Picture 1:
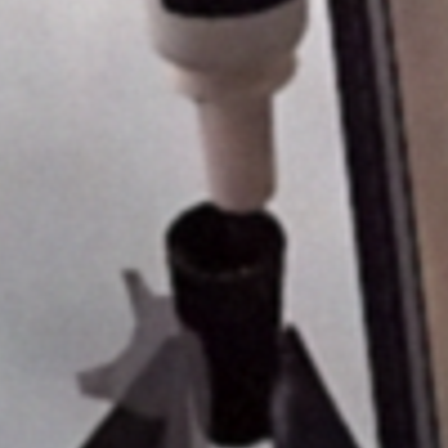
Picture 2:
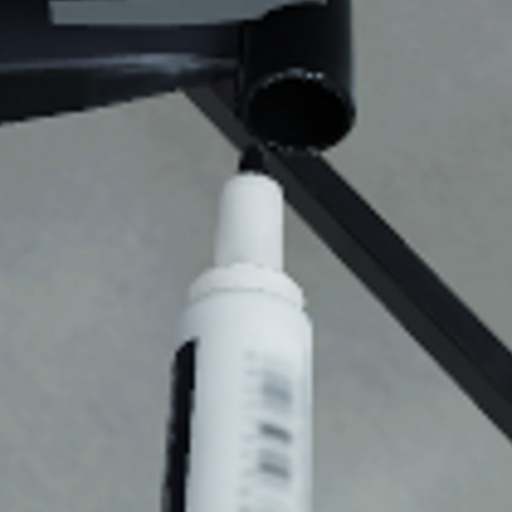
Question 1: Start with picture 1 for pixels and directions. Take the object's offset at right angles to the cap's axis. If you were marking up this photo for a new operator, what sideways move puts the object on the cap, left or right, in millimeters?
Left, 2.5 mm

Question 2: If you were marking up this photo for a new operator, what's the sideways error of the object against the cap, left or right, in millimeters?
Right, 2.5 mm

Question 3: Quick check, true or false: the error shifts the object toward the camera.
True

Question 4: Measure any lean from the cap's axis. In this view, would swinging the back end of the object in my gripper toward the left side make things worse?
Yes

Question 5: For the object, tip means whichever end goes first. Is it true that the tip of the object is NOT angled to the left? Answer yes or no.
yes
